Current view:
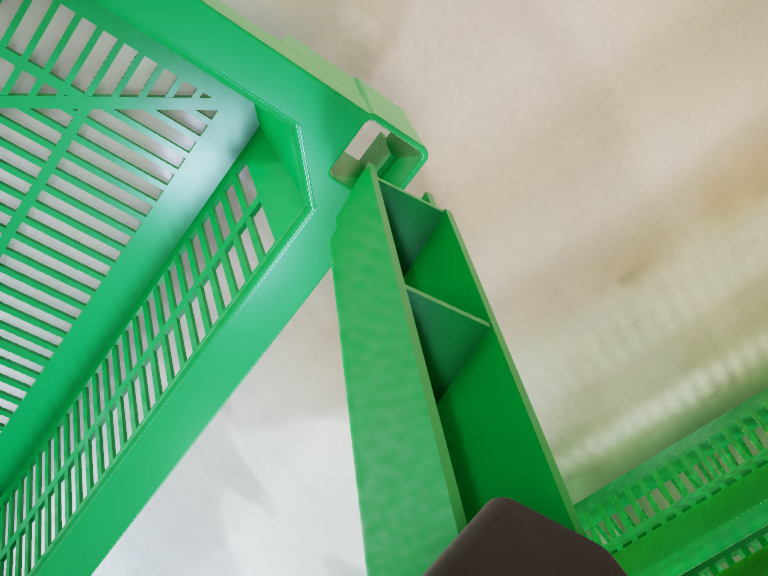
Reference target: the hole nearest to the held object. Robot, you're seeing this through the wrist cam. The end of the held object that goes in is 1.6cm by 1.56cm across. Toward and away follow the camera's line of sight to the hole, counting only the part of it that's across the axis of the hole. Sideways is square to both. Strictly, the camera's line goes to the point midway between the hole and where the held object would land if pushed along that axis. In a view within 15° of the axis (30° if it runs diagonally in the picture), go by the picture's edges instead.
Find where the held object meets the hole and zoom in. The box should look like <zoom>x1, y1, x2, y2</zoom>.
<zoom>220, 0, 550, 330</zoom>
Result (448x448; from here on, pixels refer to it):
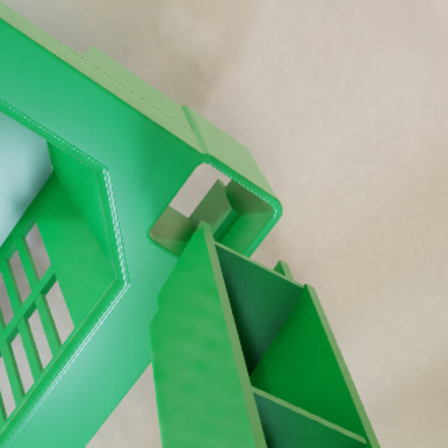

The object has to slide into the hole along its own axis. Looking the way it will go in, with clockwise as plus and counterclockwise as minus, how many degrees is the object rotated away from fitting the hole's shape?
-7°

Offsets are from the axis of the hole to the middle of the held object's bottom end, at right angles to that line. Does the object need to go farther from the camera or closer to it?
Closer to the camera, by 2.1 mm.

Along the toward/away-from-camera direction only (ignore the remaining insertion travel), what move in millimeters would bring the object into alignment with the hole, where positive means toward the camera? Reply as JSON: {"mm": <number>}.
{"mm": 2.1}

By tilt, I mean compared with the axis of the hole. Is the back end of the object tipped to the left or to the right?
left

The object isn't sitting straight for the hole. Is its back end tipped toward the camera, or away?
Toward

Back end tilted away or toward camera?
toward
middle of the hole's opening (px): (212, 223)
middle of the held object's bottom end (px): (220, 282)
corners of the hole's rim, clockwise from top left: (202, 159), (278, 210), (221, 283), (145, 236)
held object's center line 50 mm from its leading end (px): (260, 444)
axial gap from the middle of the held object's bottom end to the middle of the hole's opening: 16.8 mm
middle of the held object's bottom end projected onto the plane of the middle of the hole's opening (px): (203, 239)
